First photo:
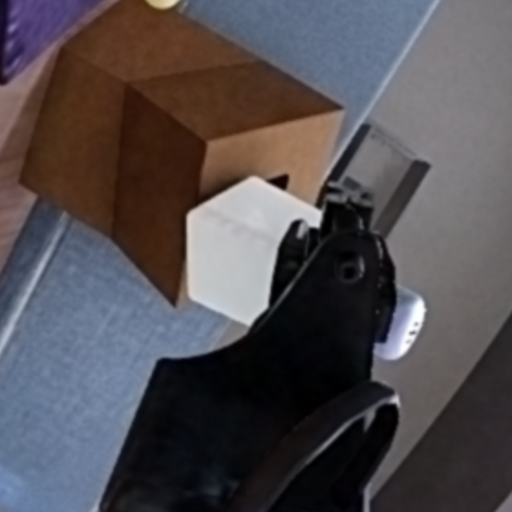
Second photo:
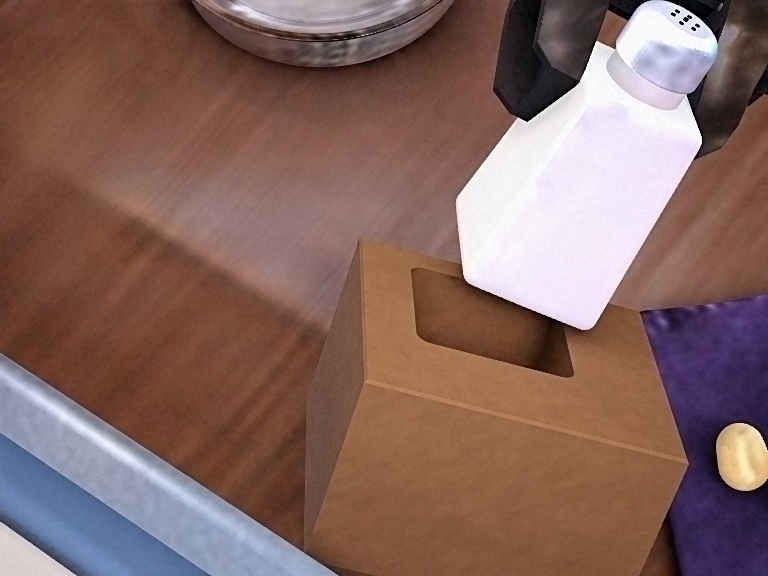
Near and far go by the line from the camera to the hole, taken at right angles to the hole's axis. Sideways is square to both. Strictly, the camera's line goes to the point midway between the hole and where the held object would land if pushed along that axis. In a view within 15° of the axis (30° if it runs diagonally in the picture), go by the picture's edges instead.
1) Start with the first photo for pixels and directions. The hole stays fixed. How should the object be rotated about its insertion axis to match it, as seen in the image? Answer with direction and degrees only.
clockwise 3.6 degrees

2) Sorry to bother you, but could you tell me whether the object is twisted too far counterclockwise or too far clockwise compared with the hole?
Counterclockwise

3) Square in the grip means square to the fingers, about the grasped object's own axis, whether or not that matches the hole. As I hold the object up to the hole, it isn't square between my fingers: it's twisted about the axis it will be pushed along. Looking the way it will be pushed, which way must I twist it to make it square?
Clockwise

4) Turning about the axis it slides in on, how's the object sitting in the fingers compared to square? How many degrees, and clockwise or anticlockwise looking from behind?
6.6 degrees anticlockwise

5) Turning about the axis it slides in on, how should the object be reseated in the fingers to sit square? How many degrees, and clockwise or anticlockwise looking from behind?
6.6 degrees clockwise

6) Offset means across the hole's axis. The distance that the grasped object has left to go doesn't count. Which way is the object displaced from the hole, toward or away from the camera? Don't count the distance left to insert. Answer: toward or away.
toward

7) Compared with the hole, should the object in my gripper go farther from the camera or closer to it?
It should go farther from the camera.

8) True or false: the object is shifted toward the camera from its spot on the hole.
True

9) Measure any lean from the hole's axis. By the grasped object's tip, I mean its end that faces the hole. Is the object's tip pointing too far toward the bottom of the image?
Yes

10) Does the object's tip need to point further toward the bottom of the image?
No

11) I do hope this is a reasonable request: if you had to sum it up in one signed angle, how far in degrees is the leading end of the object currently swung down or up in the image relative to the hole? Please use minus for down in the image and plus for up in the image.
-12.9°
